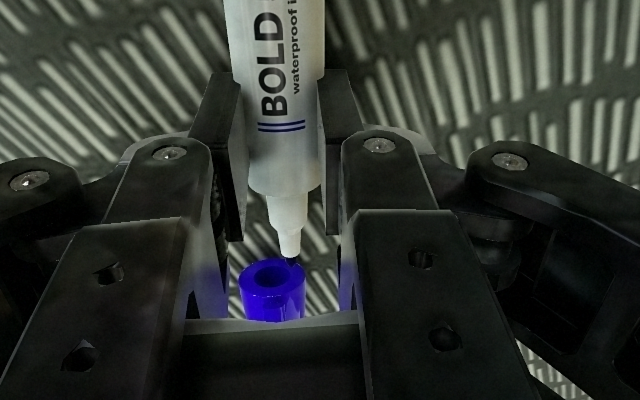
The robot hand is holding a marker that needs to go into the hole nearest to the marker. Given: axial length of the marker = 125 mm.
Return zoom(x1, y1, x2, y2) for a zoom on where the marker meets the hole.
zoom(220, 170, 360, 310)
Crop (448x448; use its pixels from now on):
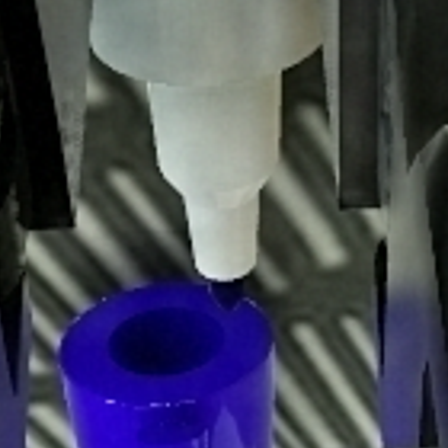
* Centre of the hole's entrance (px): (165, 342)
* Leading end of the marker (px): (229, 310)
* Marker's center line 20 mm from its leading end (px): (219, 177)
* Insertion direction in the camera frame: [-0.01, 0.73, 0.68]
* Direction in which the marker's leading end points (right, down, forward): [0.00, 0.73, 0.68]
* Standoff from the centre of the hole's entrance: 5.0 mm
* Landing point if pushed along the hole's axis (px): (230, 340)
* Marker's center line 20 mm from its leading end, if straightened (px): (221, 176)
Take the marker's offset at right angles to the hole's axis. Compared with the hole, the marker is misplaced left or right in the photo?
Right
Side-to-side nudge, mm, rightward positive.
-6.8 mm
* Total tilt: 0°
